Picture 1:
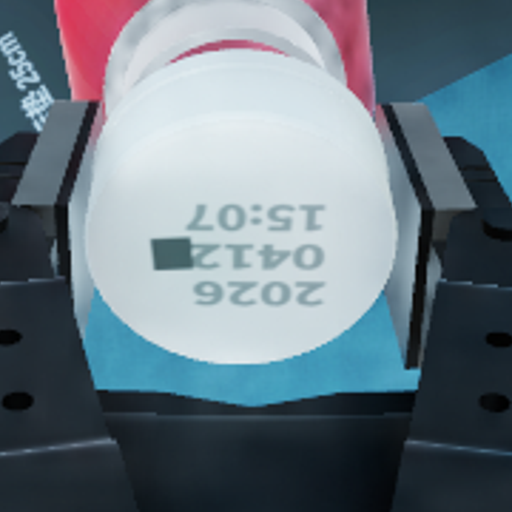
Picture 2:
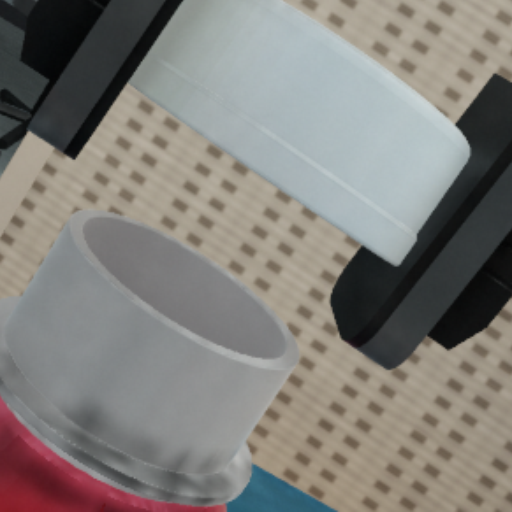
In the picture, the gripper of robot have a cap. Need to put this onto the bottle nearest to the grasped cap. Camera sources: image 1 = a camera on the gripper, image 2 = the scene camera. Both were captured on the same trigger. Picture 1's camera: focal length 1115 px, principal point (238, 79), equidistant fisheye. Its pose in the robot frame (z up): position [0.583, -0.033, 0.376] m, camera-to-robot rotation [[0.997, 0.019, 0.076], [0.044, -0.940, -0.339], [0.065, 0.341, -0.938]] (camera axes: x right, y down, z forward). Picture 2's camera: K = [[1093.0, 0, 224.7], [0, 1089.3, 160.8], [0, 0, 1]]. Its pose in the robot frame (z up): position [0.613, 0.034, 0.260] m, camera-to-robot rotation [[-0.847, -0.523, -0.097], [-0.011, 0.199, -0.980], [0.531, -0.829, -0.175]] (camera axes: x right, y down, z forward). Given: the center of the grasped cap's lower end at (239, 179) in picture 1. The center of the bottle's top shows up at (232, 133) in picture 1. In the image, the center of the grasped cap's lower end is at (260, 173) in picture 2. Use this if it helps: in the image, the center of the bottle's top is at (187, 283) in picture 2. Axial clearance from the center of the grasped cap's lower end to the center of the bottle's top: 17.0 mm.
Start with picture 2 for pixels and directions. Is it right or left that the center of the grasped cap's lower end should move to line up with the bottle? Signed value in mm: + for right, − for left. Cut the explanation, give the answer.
-0.1
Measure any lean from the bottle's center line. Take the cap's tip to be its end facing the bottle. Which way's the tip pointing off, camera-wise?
Toward the camera.
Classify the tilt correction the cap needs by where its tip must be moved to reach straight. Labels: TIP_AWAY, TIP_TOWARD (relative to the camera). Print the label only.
TIP_AWAY
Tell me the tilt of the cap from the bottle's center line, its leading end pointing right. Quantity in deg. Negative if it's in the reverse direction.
-2
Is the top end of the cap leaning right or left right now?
Right
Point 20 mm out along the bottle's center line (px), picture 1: (241, 191)
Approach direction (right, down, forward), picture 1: [-0.07, -0.34, 0.94]
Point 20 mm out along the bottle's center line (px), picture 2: (272, 151)
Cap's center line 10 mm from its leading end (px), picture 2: (306, 106)
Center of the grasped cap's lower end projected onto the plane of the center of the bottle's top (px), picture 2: (187, 284)
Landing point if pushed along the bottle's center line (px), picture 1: (232, 131)
